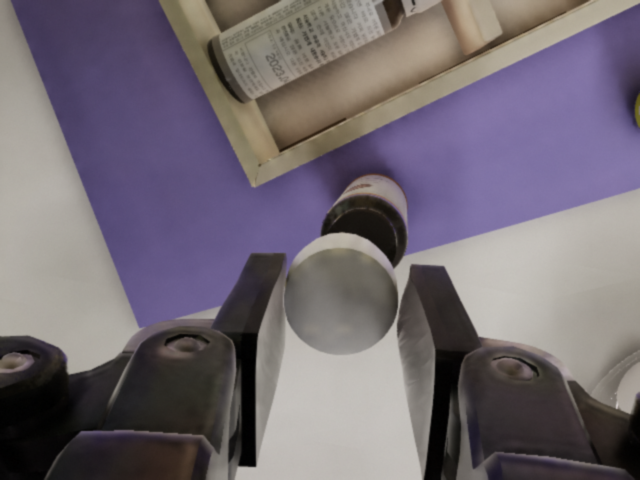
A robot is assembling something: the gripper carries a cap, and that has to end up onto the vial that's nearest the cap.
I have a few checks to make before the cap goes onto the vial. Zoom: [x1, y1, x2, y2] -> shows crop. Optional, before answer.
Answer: [260, 160, 470, 370]
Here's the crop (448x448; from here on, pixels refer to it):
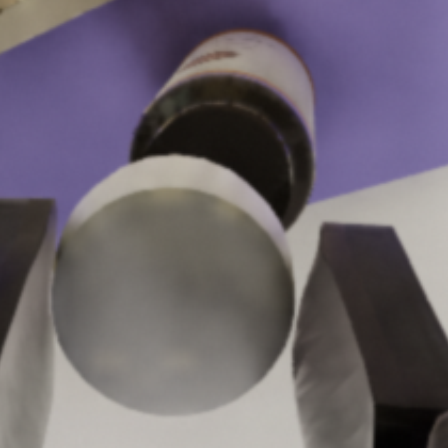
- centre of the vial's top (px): (214, 184)
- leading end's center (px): (174, 257)
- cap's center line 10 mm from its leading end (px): (171, 291)
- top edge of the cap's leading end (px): (175, 153)
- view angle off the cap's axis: 18°
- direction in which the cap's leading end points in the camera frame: [0.06, -0.23, 0.97]
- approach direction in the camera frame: [0.14, -0.22, 0.97]
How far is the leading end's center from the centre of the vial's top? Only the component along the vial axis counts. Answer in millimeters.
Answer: Can't tell exactly from nearly end-on: roughly 20 to 35 mm. A look from the side would help.
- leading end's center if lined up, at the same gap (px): (193, 251)
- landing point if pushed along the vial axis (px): (199, 189)
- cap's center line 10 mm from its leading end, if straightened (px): (162, 290)
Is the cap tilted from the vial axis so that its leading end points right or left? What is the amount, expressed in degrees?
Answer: 5° left
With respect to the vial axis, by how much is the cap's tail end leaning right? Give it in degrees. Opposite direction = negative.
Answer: 5
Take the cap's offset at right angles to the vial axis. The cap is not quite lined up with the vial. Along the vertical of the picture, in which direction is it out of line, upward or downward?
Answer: Downward
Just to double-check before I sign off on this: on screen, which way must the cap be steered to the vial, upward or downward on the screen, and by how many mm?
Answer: Upward, 0.7 mm
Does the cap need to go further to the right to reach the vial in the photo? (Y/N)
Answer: Y
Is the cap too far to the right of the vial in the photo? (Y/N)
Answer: N
